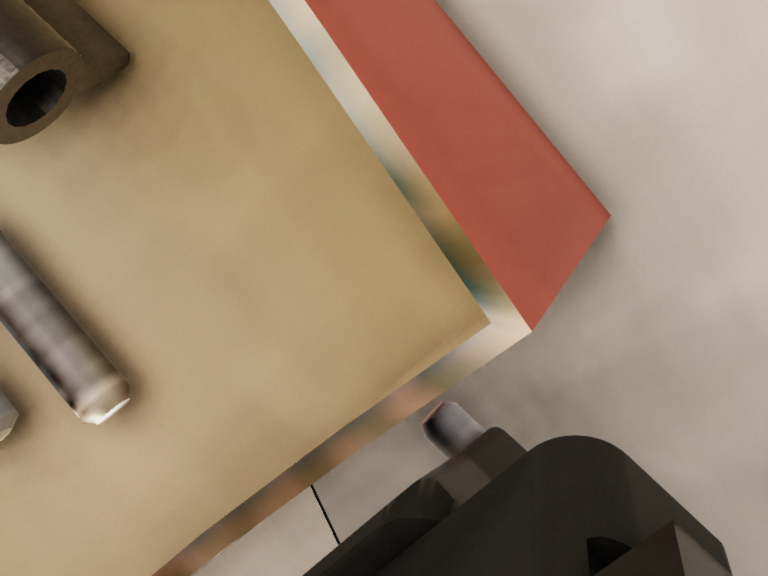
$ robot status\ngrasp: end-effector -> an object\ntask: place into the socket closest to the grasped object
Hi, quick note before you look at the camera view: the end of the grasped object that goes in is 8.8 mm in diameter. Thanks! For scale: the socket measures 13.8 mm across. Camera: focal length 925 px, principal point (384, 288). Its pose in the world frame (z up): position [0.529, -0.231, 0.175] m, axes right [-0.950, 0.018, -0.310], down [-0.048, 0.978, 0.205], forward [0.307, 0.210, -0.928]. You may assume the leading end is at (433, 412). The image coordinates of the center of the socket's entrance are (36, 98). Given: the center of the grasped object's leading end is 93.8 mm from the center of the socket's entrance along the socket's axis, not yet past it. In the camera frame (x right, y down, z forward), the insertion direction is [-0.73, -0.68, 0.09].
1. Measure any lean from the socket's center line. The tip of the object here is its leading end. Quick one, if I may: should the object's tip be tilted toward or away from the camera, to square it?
Away
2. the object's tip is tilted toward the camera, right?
yes
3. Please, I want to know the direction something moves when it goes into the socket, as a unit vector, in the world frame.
[0.75, -0.66, 0.00]
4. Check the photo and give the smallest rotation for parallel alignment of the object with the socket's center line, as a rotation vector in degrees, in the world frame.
[4, 5, 4]
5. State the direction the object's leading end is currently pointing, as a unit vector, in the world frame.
[0.70, -0.70, 0.11]
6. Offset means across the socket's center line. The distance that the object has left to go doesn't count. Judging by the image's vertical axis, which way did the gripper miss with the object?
Up
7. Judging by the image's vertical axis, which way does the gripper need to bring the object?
Down
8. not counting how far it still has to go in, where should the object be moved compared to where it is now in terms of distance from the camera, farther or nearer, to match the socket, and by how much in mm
nearer, 1.7 mm
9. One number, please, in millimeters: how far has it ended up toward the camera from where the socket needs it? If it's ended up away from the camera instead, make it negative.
-1.7 mm
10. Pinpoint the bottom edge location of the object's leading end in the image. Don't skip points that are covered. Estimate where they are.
(418, 428)
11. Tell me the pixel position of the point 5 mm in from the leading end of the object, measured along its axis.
(453, 431)
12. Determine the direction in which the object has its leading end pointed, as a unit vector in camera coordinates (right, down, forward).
[-0.72, -0.70, -0.03]
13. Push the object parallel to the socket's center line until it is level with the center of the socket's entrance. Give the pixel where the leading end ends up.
(72, 69)
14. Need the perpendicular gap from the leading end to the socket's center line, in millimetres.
8.7 mm
